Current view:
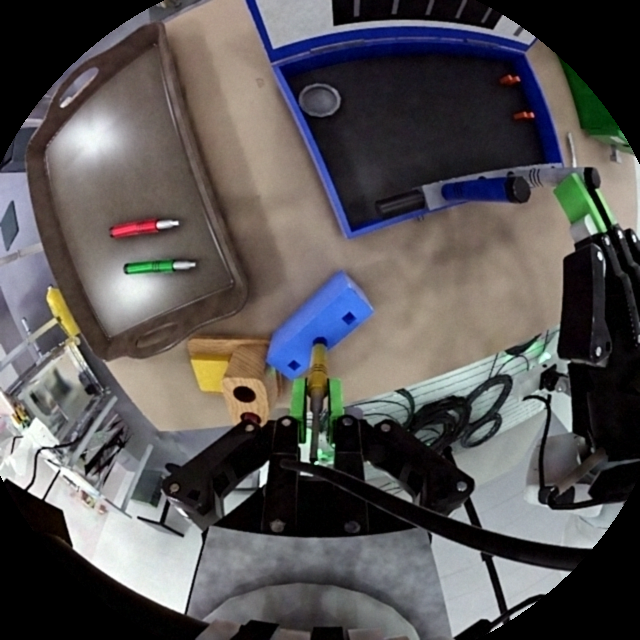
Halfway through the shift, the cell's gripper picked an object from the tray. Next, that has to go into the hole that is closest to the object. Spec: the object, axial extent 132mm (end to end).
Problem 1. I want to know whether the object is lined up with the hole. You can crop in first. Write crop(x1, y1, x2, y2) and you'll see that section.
crop(270, 300, 370, 400)
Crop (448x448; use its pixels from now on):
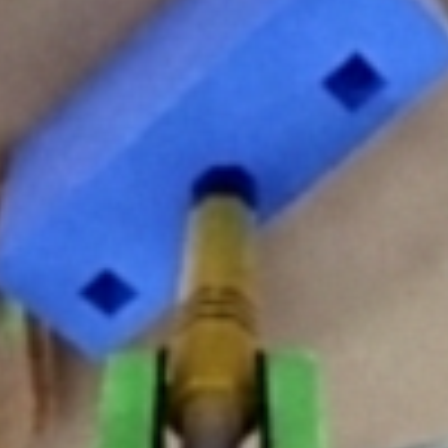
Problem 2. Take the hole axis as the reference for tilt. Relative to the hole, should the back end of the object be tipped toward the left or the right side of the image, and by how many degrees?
Toward the right side, 3 degrees
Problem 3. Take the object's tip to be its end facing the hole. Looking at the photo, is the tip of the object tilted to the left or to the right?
To the right.
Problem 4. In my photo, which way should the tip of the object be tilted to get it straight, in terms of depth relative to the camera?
Toward the camera
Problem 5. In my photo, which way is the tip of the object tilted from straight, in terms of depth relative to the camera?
Away from the camera
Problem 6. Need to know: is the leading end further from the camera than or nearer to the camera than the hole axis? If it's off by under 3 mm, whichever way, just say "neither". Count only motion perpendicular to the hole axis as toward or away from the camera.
neither
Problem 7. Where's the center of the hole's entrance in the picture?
x=225, y=194
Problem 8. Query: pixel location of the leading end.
x=224, y=209
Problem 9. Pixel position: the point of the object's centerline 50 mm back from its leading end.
x=217, y=331
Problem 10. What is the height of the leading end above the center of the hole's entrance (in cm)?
0.6 cm
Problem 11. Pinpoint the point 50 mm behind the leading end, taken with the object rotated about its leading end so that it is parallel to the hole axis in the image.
x=234, y=373
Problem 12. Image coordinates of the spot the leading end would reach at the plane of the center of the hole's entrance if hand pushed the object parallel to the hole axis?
x=223, y=194
